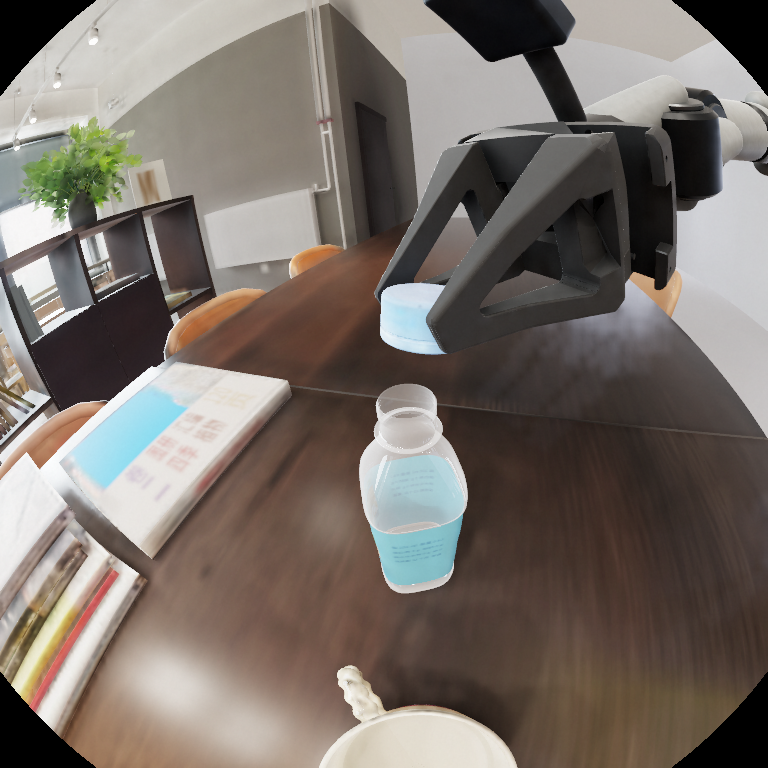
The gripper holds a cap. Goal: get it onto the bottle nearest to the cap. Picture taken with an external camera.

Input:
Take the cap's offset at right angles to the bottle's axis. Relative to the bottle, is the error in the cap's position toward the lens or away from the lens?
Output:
Toward the lens

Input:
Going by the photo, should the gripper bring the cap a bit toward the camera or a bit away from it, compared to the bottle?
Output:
A bit away from the camera, 13.1 mm.

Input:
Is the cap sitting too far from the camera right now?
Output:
No

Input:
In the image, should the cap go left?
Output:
Yes

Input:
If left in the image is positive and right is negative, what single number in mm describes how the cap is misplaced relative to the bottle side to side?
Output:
-8.6 mm

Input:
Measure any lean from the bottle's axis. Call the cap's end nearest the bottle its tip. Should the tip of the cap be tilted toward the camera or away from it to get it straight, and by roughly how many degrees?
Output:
Away from the camera, 4°

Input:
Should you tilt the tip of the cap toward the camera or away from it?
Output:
away

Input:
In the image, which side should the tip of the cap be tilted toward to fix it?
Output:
Right

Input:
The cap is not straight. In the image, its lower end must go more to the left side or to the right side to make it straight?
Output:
right

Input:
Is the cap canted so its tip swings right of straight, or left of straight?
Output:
Left
